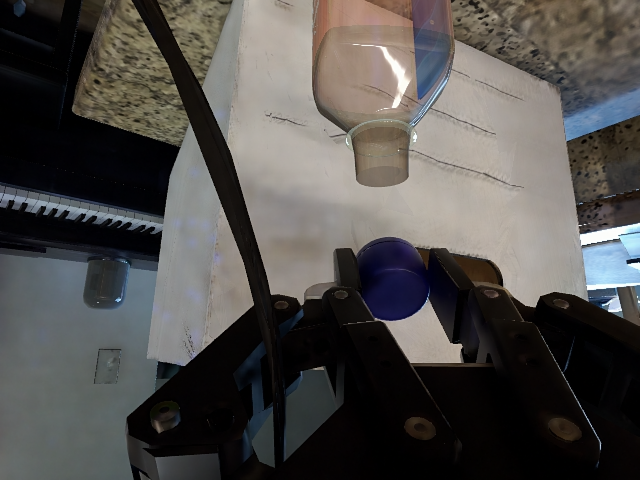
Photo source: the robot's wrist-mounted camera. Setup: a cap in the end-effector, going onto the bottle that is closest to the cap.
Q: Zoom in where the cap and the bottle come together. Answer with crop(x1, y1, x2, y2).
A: crop(280, 140, 500, 360)
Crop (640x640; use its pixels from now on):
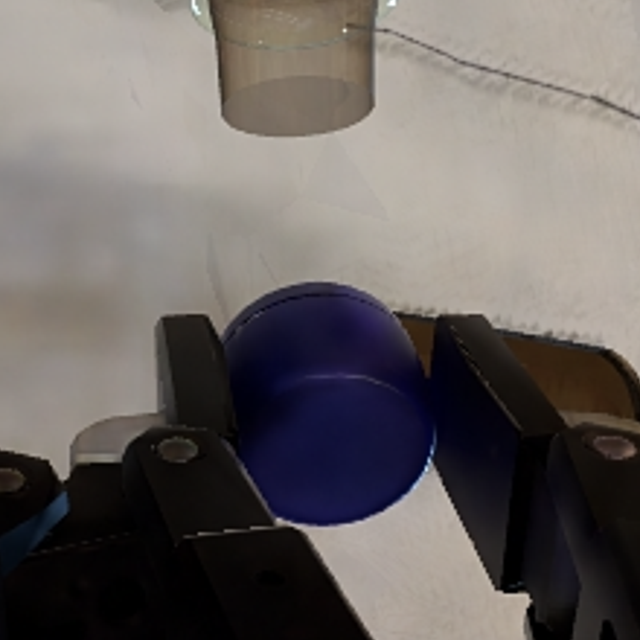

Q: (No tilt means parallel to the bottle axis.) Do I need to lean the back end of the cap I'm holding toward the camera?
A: No.

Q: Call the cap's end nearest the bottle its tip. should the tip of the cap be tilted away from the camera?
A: no

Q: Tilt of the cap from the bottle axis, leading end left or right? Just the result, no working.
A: left

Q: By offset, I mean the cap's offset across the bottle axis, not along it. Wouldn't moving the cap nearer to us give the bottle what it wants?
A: Yes

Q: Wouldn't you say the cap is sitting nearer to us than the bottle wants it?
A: No

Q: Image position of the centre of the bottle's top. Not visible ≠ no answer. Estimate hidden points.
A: (297, 109)

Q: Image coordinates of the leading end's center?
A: (309, 362)

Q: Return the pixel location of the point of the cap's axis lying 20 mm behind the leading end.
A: (330, 445)

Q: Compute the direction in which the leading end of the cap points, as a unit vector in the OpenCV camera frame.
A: [0.00, -0.52, 0.86]

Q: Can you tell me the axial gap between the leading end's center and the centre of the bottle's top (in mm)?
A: 37.0 mm

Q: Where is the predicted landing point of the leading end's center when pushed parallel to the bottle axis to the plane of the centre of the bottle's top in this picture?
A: (301, 137)

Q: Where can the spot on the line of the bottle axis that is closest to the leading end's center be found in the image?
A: (305, 347)

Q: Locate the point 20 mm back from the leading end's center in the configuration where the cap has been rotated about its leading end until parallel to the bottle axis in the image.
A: (314, 495)

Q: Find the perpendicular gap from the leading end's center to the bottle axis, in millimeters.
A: 10.9 mm
